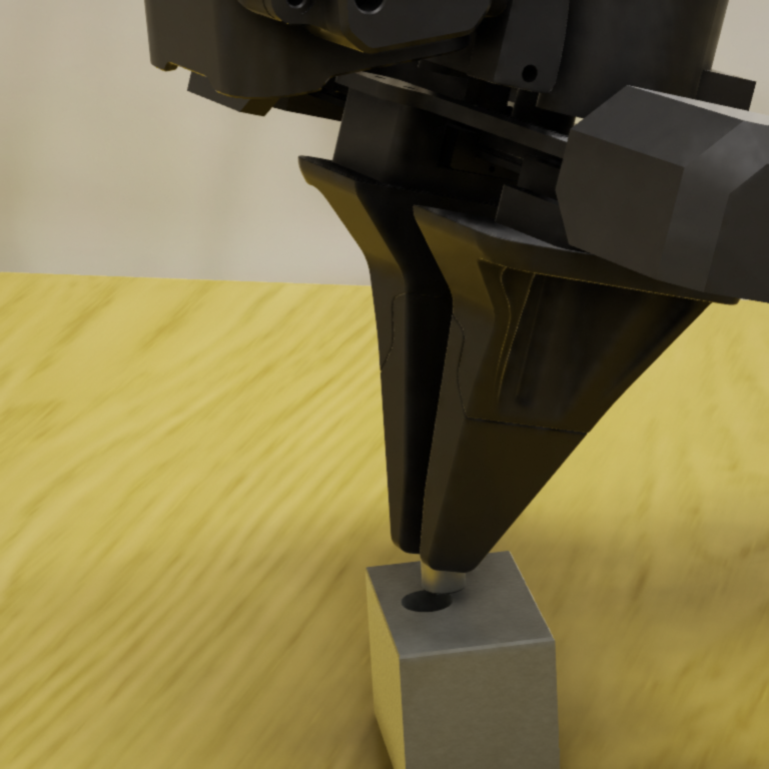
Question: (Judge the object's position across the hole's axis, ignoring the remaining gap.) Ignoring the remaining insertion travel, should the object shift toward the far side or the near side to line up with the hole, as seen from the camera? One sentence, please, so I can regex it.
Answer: It should shift toward the near side.
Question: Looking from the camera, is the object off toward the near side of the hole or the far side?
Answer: Far side
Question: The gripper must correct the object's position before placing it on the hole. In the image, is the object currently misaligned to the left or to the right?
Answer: To the right
